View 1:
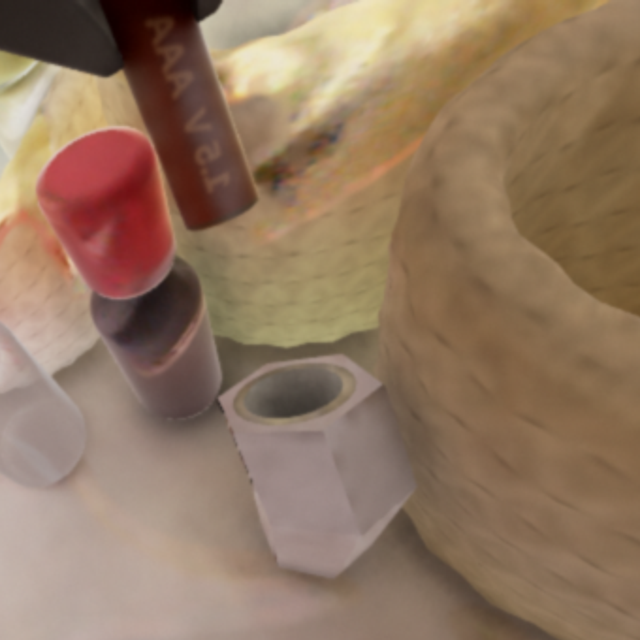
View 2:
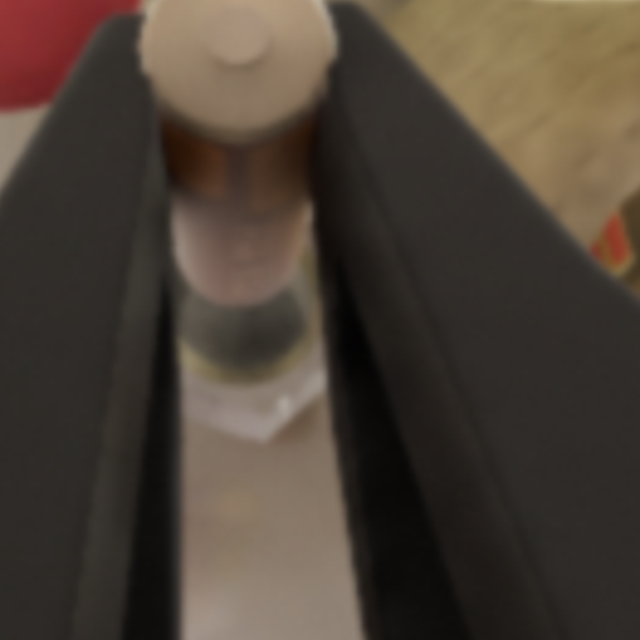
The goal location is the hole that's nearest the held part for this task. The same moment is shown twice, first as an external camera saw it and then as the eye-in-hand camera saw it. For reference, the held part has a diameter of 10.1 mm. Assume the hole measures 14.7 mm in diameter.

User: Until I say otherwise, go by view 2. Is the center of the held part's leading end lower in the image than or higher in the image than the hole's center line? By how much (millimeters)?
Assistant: 3.2 mm lower
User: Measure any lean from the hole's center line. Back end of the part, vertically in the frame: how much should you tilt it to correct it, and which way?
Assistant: 2°, up
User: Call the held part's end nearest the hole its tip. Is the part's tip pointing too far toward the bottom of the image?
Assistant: No
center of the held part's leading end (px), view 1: [222, 216]
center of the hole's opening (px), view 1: [290, 391]
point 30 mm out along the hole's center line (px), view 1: [225, 218]
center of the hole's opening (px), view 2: [241, 301]
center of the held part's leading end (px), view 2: [238, 247]
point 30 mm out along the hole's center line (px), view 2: [240, 214]
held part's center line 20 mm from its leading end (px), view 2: [238, 176]
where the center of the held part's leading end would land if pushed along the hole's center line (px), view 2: [239, 331]
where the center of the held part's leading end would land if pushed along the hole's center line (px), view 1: [292, 402]
